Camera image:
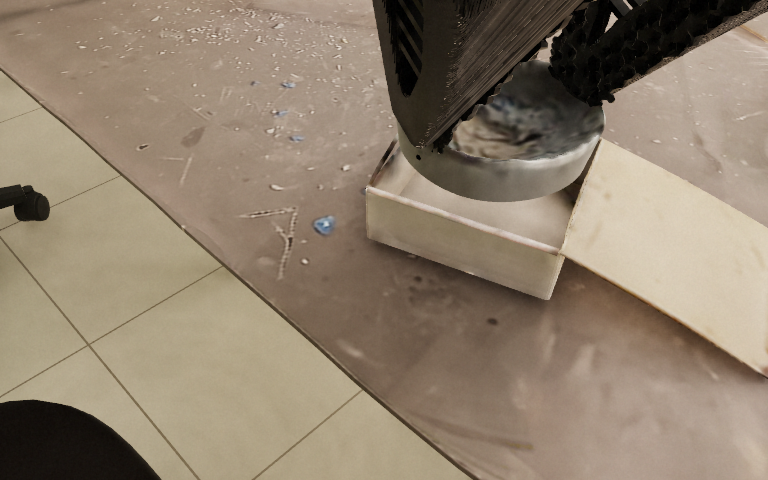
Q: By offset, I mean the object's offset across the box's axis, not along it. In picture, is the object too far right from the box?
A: No
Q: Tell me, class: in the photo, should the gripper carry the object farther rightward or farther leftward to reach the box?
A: It should carry it farther rightward.
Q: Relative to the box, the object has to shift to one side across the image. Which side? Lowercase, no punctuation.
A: right
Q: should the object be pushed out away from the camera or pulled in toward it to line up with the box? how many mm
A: pushed out away from the camera, 3.7 mm
